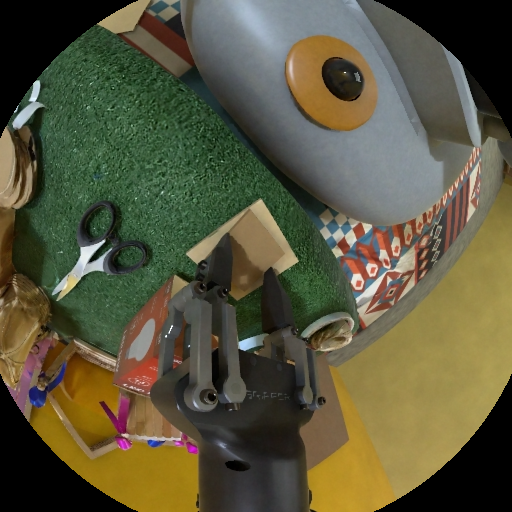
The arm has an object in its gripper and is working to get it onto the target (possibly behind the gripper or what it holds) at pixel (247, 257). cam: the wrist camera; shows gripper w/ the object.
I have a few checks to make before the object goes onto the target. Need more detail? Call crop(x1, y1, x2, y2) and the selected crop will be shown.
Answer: crop(170, 170, 350, 350)
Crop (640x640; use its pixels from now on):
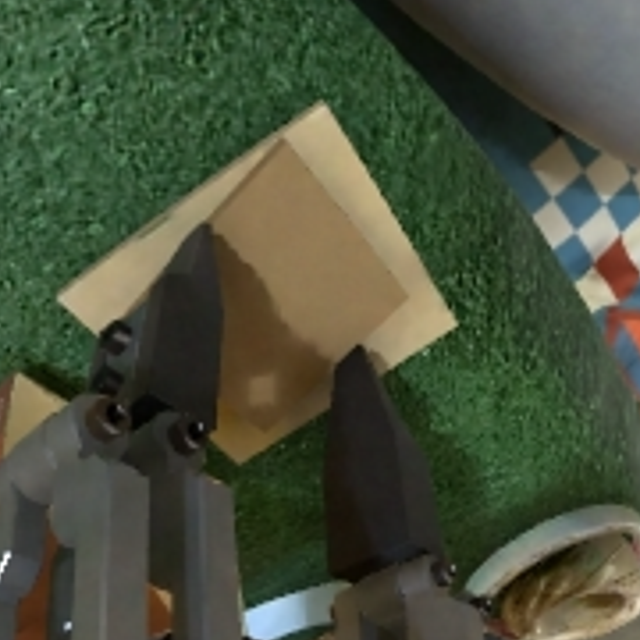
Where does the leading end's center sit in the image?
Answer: [270, 296]
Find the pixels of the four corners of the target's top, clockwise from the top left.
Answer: [53, 299], [323, 102], [464, 323], [240, 465]
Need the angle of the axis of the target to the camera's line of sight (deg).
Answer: 35°
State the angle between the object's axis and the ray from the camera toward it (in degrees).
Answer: 32°
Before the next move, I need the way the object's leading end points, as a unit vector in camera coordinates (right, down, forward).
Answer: [-0.23, -0.51, 0.83]
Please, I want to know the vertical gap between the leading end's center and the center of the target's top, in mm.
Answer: 1.7 mm
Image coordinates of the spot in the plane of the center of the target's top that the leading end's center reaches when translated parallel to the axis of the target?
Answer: [269, 293]
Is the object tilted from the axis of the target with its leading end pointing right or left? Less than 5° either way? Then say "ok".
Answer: ok
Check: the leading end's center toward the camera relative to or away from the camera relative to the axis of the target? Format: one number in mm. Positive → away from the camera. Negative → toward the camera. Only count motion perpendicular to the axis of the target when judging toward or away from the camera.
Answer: -5.8
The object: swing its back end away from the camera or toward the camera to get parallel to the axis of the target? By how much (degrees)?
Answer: Away, 2°
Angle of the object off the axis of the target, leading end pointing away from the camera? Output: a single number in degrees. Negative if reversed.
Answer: 2
